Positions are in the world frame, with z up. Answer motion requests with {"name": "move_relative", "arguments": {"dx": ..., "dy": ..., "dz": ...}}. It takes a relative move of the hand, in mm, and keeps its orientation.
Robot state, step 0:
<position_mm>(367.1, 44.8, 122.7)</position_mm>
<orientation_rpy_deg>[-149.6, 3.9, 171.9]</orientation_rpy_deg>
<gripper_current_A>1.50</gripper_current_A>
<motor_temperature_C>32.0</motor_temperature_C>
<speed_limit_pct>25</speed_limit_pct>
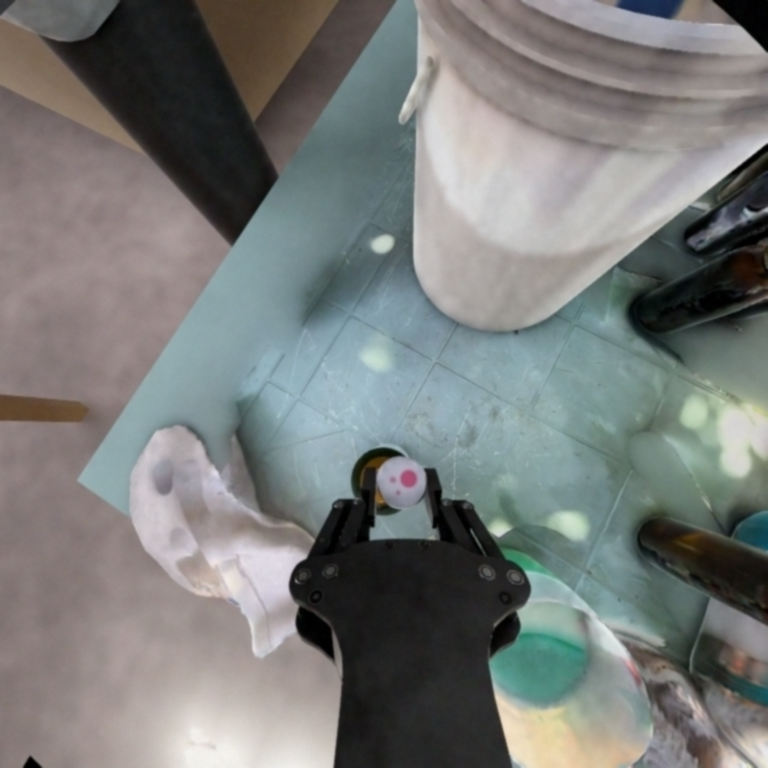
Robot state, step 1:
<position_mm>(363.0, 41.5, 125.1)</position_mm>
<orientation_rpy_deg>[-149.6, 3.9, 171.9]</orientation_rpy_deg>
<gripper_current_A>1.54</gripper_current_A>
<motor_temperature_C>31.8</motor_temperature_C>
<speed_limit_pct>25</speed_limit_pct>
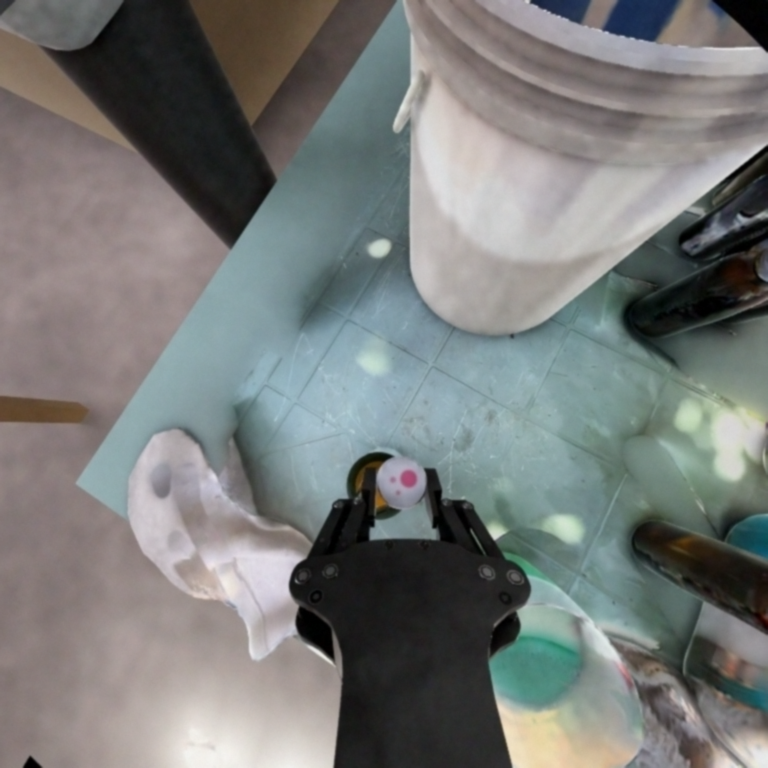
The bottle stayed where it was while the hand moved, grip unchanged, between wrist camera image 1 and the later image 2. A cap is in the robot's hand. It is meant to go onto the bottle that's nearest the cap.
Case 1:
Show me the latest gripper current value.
1.54 A
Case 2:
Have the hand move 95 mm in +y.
{"name": "move_relative", "arguments": {"dx": 0.0, "dy": 95.0, "dz": 0.0}}
